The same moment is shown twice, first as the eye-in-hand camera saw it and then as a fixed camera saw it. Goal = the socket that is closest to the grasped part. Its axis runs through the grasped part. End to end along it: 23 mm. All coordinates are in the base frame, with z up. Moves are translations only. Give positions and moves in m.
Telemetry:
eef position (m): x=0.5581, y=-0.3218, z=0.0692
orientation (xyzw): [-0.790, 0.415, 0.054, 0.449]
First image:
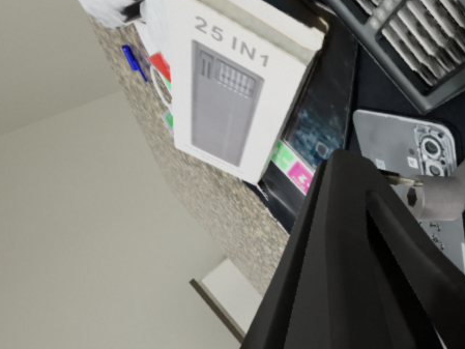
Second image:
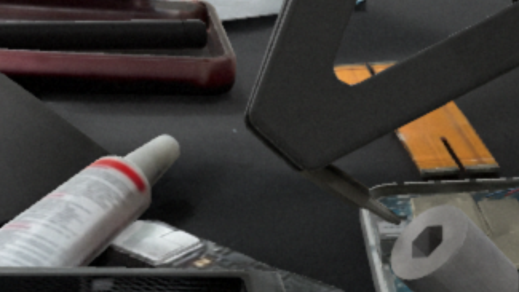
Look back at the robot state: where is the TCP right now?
x=0.5581, y=-0.3218, z=0.0692

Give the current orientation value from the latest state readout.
[-0.790, 0.415, 0.054, 0.449]
